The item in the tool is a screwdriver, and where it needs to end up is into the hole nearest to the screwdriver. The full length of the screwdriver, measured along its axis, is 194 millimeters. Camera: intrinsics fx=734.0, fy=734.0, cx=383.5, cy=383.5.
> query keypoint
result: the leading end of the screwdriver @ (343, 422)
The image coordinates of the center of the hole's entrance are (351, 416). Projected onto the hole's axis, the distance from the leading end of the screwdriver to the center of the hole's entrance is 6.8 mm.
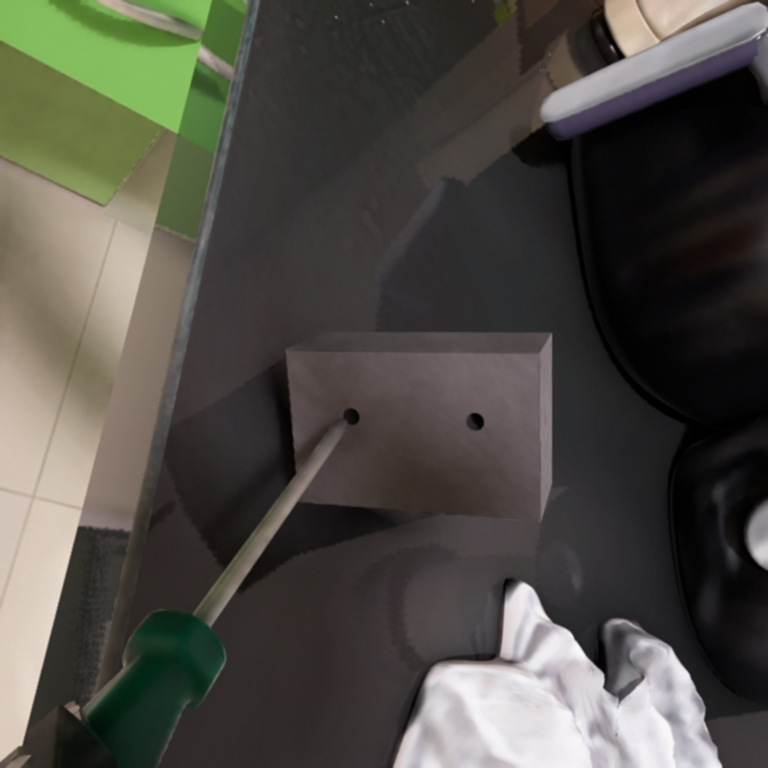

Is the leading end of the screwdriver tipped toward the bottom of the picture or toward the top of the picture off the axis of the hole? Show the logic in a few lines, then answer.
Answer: Leading end at (343, 422)
50 mm back along its center line: (281, 509)
If it were straight, that would be at (271, 478)
The difference has a component of 30.9 px toward the bottom of the picture
At about 3.64 px/mm, that's 30.9 / 3.64 = 8.5 mm
Its tail end leans asin(8.5 / 50) = 10° that way, so its leading end points toward the top of the picture
=> up

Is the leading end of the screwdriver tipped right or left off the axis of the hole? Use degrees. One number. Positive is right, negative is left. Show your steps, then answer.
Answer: Leading end at (343, 422)
50 mm back along its center line: (281, 509)
If it were straight, that would be at (271, 478)
The difference has a component of 8.0 px right
At about 3.58 px/mm, that's 8.0 / 3.58 = 2.2 mm
Its tail end leans asin(2.2 / 50) = 3° that way, so its leading end points left
=> -3

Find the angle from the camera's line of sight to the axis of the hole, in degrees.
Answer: 27

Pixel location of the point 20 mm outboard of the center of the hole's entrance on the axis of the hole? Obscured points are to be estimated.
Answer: (327, 435)

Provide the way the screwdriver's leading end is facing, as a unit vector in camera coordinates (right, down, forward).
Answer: [0.27, -0.40, 0.88]

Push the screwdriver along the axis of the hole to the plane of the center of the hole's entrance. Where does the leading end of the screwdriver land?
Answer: (350, 416)
